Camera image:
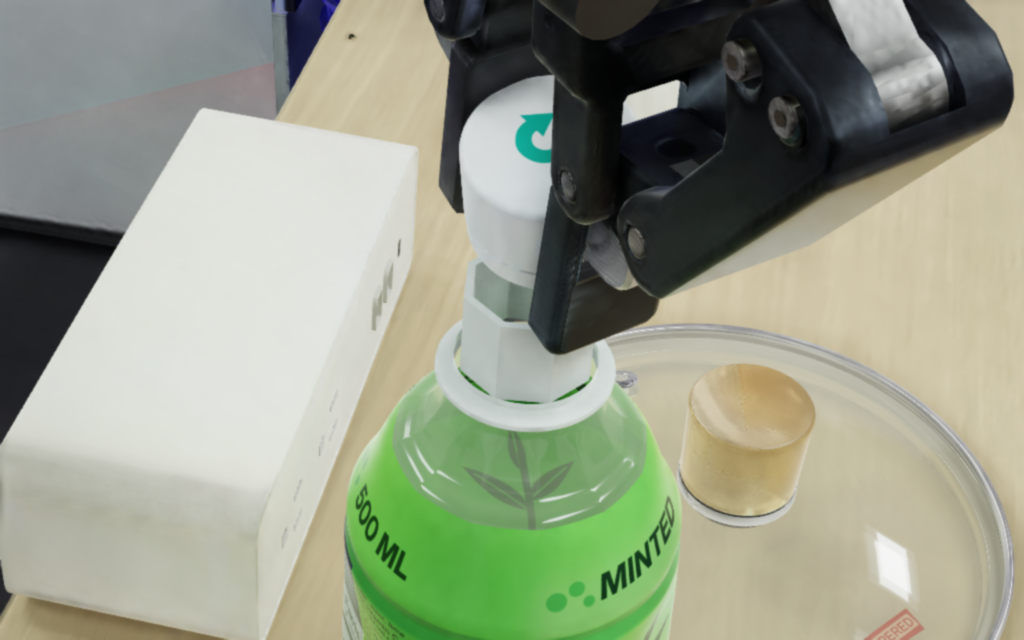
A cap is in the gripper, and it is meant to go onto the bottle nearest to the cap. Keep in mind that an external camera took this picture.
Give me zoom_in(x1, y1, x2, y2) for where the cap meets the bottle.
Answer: zoom_in(400, 70, 730, 400)
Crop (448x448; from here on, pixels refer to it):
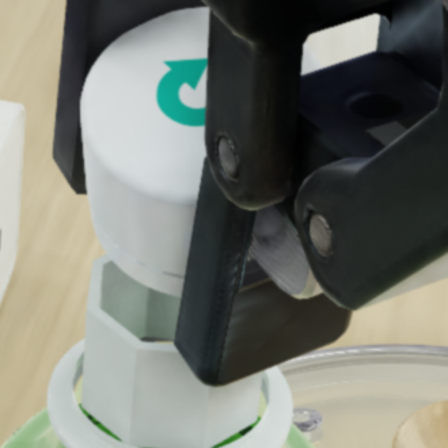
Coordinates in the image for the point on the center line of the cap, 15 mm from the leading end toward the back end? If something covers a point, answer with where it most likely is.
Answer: (205, 128)
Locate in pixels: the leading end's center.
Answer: (210, 202)
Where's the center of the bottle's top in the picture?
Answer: (179, 291)
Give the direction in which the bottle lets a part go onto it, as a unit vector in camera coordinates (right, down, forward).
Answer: [-0.06, 0.75, 0.66]
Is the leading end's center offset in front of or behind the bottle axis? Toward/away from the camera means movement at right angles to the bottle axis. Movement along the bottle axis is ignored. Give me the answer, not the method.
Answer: Behind
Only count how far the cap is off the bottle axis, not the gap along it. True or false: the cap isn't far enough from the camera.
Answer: False
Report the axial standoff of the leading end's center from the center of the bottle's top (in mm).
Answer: 12.9
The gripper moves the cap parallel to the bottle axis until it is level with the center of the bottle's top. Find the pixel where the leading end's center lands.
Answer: (202, 281)
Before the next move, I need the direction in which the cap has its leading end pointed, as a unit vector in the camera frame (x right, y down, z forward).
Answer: [0.06, 0.54, 0.84]
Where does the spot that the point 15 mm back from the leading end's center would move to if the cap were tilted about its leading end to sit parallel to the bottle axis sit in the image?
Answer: (219, 104)
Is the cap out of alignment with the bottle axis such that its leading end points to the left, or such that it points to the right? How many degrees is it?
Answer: 5 degrees right
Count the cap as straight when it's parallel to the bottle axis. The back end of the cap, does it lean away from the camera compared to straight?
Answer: No
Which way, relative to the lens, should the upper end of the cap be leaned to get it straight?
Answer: Away from the lens
